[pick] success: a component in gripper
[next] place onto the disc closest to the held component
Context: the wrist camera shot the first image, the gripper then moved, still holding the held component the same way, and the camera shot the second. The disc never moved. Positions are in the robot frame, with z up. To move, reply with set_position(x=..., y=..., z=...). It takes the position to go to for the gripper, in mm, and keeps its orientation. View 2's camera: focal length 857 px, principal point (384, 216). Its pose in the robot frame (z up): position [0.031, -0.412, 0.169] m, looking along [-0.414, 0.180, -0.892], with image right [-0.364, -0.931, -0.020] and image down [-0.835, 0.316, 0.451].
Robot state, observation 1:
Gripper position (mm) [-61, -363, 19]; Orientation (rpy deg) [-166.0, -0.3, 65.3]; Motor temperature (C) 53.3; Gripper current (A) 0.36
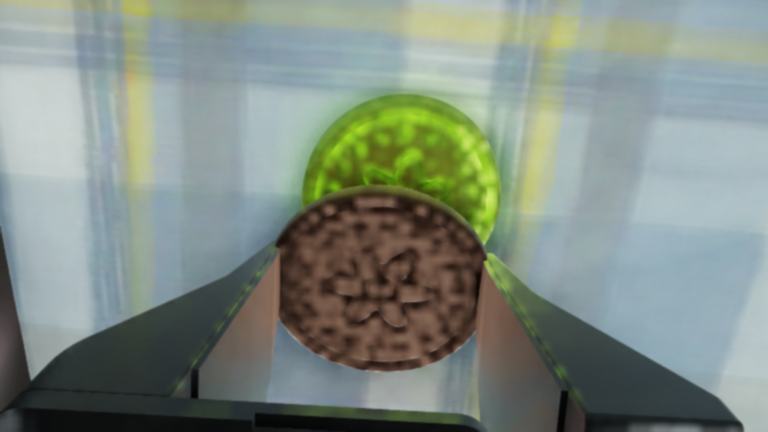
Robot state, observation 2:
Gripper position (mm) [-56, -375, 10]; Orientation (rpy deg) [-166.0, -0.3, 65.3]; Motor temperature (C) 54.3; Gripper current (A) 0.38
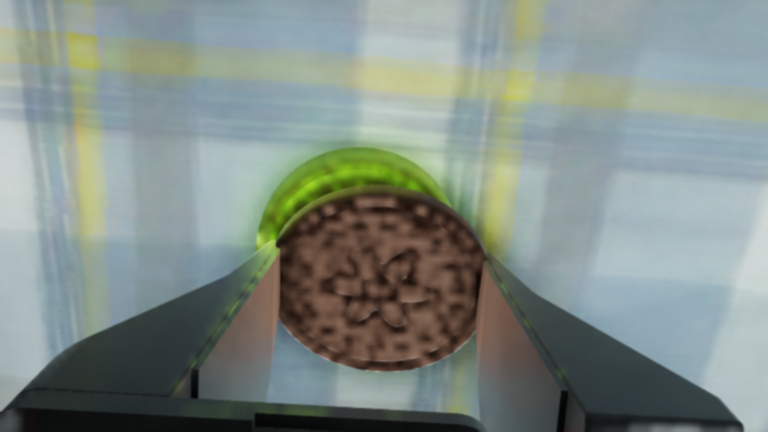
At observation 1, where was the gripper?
[-61, -363, 19]
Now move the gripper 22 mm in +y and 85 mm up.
set_position(x=-56, y=-353, z=95)
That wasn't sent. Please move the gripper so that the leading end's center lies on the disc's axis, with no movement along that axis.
set_position(x=-51, y=-372, z=10)
